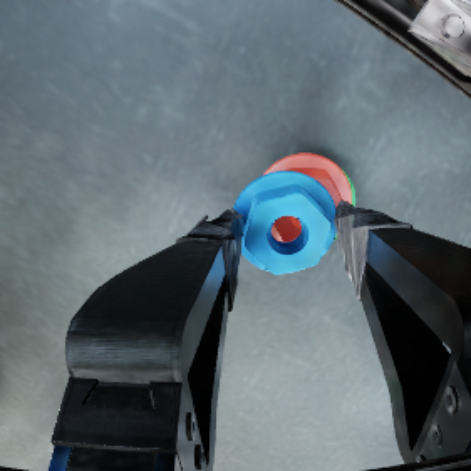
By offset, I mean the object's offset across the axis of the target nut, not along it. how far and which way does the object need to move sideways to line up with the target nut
8.2 mm right
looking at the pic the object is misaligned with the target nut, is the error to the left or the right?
to the left
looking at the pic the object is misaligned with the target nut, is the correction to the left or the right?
to the right
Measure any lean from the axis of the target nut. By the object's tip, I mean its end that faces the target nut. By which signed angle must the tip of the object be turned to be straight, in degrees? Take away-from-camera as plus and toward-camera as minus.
-4°
